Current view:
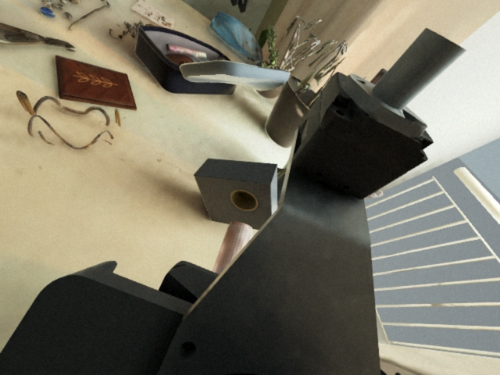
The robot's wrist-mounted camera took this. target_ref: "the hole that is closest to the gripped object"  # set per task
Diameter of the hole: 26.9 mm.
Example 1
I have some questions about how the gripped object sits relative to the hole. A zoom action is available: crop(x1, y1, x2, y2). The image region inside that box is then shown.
crop(180, 150, 310, 280)
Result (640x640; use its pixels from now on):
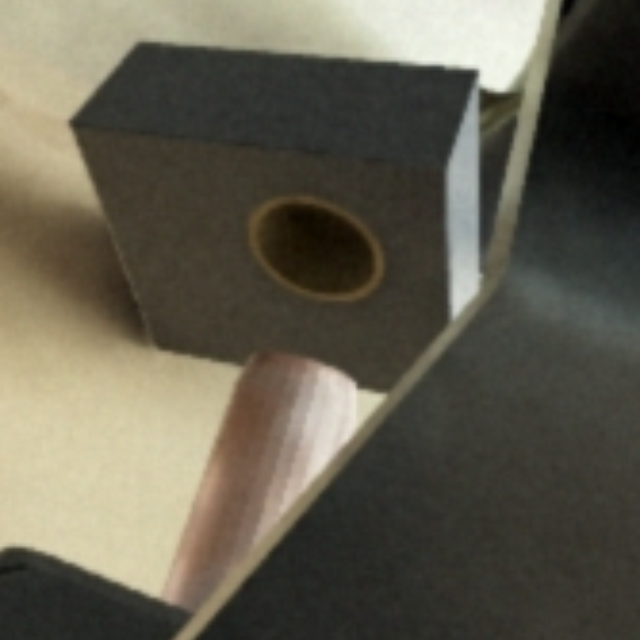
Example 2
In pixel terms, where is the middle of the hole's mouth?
[314, 251]
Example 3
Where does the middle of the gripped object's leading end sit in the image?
[303, 372]
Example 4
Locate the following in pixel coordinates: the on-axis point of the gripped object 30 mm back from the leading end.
[254, 539]
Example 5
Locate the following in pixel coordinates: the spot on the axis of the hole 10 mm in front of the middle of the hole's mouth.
[299, 285]
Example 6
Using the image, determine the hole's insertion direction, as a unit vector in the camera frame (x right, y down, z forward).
[0.29, -0.65, 0.71]
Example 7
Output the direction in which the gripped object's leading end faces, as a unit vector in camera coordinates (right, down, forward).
[0.25, -0.85, 0.47]
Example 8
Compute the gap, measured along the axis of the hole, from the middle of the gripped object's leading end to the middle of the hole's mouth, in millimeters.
29 mm
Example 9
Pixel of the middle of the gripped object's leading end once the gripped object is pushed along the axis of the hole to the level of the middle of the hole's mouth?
[347, 263]
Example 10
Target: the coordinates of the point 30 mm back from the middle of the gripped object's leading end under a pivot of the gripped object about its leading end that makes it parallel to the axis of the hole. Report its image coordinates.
[243, 520]
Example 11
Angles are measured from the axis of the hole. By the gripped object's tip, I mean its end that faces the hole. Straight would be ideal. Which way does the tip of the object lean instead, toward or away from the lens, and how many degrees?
Toward the lens, 17°
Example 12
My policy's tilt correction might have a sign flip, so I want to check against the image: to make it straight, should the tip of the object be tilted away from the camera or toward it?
The tip should be tilted away from the camera.
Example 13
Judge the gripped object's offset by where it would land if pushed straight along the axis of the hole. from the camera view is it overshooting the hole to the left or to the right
to the right
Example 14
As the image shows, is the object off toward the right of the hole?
Yes
